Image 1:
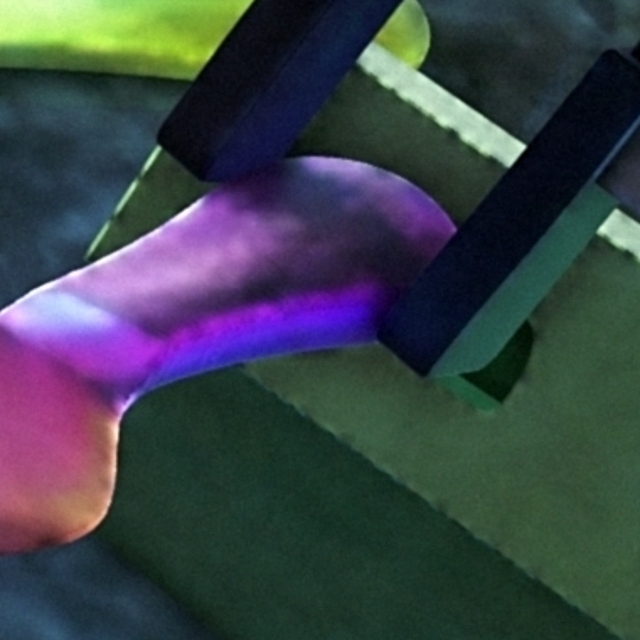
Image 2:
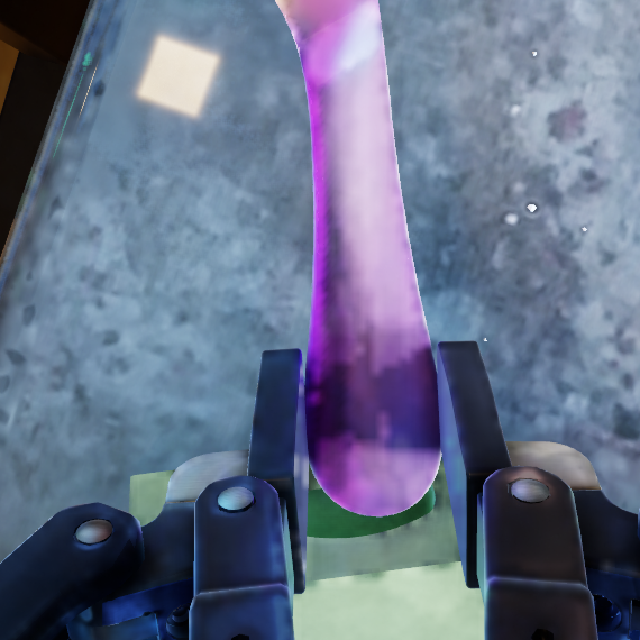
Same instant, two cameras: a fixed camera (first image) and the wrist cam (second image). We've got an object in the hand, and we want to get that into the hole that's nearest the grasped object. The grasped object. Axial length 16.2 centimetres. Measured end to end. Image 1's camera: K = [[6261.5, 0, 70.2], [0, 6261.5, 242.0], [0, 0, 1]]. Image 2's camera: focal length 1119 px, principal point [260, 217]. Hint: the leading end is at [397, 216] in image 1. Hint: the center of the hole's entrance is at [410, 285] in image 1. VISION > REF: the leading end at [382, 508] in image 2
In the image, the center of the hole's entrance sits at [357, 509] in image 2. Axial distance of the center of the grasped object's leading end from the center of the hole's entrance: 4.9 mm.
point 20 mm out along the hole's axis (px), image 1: [368, 279]
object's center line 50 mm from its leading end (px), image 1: [210, 293]
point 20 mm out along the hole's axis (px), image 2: [348, 425]
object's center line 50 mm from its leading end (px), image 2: [358, 239]
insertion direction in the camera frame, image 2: [0.11, 0.86, 0.49]
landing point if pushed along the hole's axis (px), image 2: [384, 528]
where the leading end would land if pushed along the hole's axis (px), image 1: [408, 217]
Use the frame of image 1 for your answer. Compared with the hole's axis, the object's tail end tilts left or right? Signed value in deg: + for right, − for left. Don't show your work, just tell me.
-9
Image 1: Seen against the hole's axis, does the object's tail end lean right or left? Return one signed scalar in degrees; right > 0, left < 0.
-9
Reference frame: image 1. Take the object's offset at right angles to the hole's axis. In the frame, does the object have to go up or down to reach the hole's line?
It has to go down in the frame.
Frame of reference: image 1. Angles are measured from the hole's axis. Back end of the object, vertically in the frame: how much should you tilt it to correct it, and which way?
11°, up
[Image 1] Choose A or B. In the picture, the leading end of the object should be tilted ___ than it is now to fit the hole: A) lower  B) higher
A
